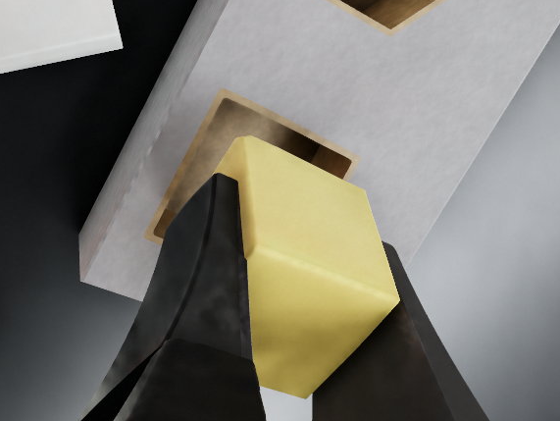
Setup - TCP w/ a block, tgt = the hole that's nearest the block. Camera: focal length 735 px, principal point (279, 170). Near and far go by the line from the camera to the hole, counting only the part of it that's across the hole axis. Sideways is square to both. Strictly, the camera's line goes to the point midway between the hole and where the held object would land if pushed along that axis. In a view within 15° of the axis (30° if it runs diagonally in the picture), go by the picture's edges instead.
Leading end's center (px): (266, 213)
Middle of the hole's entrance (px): (254, 197)
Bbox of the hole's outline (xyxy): [149, 96, 355, 286]
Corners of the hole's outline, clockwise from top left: (224, 96), (355, 159), (280, 286), (149, 237)
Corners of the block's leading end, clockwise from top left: (240, 129), (368, 188), (287, 285), (164, 239)
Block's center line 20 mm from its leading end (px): (275, 274)
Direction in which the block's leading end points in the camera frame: [-0.12, -0.59, 0.80]
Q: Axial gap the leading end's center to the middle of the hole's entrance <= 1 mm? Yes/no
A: No
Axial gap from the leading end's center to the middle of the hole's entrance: 0.012 m
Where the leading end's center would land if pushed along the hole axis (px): (254, 193)
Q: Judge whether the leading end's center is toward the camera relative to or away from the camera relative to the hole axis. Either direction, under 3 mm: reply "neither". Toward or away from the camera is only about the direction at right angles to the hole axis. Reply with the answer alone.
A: neither
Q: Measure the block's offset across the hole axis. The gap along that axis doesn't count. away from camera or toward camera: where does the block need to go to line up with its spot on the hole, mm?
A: away from camera, 1 mm
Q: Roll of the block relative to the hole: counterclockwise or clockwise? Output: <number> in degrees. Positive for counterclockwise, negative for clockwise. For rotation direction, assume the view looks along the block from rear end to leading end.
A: 0
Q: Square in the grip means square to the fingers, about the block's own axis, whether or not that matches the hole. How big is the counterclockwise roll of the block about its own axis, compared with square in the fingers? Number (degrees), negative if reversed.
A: 1
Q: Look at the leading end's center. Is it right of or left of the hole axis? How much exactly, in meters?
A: 0.000 m
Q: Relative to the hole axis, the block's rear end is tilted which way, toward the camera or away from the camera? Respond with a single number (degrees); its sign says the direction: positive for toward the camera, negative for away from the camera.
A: -10
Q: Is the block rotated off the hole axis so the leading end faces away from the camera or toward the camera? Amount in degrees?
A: Toward, 10°
